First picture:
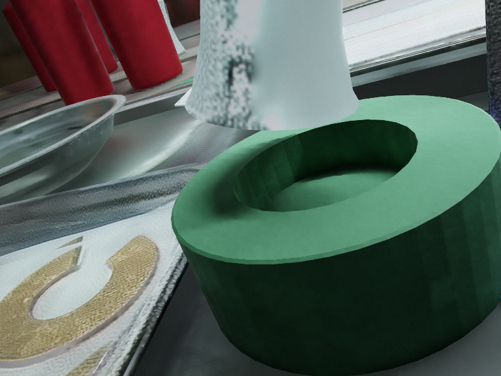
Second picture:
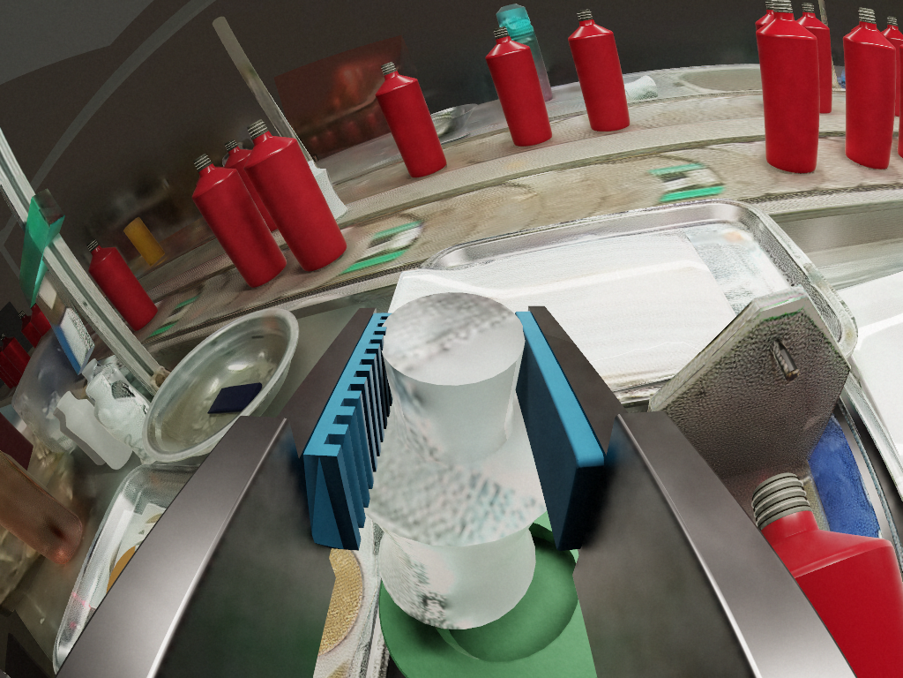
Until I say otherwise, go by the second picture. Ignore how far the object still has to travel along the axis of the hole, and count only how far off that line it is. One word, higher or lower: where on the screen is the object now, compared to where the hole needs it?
higher
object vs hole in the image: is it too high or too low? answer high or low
high
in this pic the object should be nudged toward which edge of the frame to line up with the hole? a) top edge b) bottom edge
b
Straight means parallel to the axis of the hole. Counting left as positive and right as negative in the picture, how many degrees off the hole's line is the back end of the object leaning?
-18°
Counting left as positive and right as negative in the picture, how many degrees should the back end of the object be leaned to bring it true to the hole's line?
18°
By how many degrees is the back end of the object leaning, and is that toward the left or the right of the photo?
18°, toward the right.
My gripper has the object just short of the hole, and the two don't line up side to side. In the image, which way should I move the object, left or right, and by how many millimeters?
Right, 11.7 mm
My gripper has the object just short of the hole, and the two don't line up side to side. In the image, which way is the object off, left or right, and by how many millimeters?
Left, 11.7 mm
